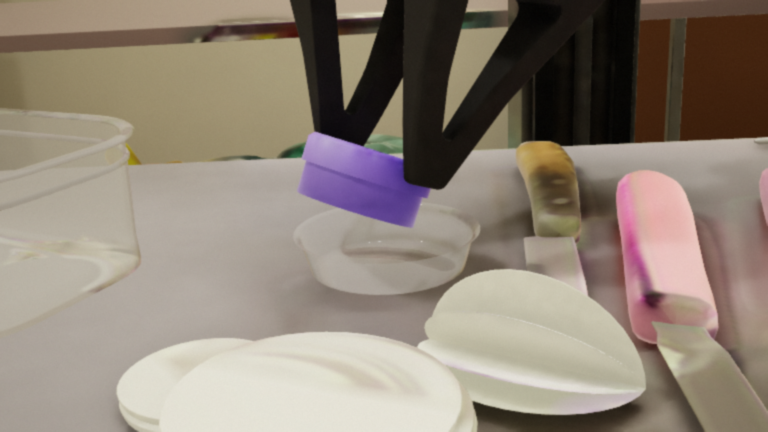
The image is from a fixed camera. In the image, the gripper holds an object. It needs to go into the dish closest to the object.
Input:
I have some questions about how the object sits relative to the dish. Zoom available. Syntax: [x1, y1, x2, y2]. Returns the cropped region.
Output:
[150, 12, 570, 432]
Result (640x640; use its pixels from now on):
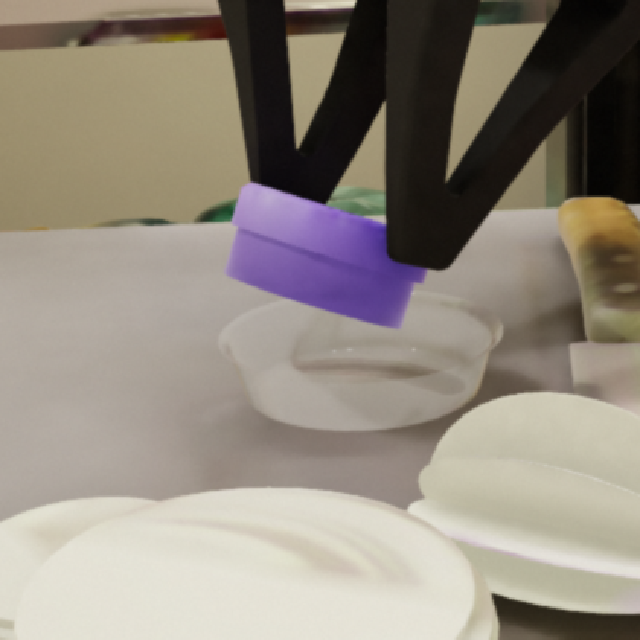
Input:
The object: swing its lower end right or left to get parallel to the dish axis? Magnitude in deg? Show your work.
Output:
Lower end at (312, 300)
10 mm back along its center line: (327, 252)
If it were straight, that would be at (309, 252)
The difference has a component of 17.5 px right
At about 5.02 px/mm, that's 17.5 / 5.02 = 3.5 mm
Its back end leans asin(3.5 / 10) = 20° that way, so its lower end points left
So: Right, 20°
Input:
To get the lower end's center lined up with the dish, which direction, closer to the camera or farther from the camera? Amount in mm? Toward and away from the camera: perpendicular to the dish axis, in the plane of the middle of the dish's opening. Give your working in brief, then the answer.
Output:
Lower end at (312, 300), dish at (360, 332)
Gap along the axis ≈ 11.3 mm
Pushed straight in, it lands at (315, 352)
Its miss has a component of 17.9 px closer to the camera
Scale that way ≈ 1.62 px/mm
Offset = 17.9 / 1.62 = 11.0 mm
So: Farther, 11.0 mm
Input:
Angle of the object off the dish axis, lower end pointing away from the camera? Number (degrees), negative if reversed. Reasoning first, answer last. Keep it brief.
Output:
If it were straight, the object would be seen about 72° from end-on
It's seen about 87° from end-on
Its back end leans 87 - 72 = 15° farther from the camera, so its lower end points closer to the camera
So: -15
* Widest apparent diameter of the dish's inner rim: 268 px
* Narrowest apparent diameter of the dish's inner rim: 88 px
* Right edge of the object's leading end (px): (401, 328)
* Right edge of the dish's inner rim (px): (495, 325)
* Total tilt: 25°
